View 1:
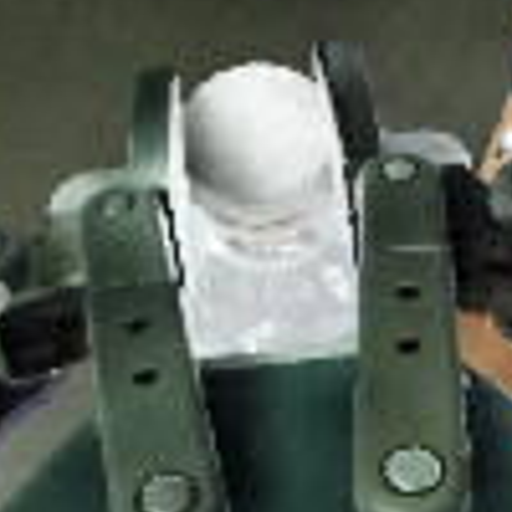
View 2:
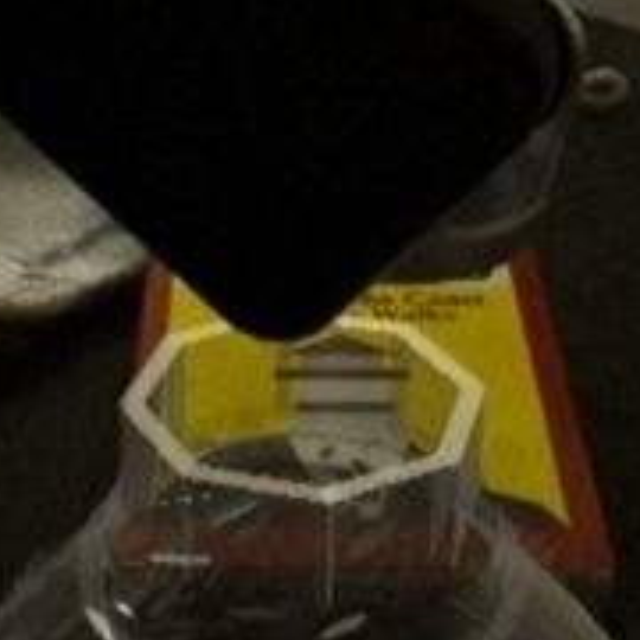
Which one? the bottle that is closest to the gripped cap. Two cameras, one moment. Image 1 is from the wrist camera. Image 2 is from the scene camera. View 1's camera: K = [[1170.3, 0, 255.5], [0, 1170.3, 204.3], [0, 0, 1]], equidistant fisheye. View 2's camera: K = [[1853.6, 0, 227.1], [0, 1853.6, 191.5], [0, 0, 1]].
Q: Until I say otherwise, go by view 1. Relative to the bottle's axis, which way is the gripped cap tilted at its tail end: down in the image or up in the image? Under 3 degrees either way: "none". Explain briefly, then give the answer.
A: Bottom at [260, 162]
10 mm back along its center line: [256, 135]
If it were straight, that would be at [258, 147]
The difference has a component of 12.4 px up in the image
At about 5.6 px/mm, that's 12.4 / 5.6 = 2.2 mm
Its tail end leans asin(2.2 / 10) = 13° that way, so its bottom points down in the image
Final answer: Up

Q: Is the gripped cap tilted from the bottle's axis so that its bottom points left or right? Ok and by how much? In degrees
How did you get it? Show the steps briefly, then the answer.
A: Bottom at [260, 162]
10 mm back along its center line: [256, 135]
If it were straight, that would be at [258, 147]
The difference has a component of 2.2 px left
At about 5.83 px/mm, that's 2.2 / 5.83 = 0.4 mm
Its tail end leans asin(0.4 / 10) = 2° that way, so its bottom points right
Final answer: Right, 2 degrees

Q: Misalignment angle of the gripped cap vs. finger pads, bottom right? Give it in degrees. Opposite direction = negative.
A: 1
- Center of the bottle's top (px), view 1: [265, 184]
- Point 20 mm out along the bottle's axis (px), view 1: [261, 156]
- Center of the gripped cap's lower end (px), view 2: [306, 154]
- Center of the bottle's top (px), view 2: [304, 395]
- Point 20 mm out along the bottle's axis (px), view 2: [310, 102]
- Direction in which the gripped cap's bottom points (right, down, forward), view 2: [-0.22, 0.85, 0.47]
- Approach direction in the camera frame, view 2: [0.00, 0.90, 0.43]
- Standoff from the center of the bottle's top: 16.5 mm
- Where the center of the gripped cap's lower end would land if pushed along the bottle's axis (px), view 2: [302, 392]
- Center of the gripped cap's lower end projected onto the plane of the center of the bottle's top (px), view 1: [264, 185]
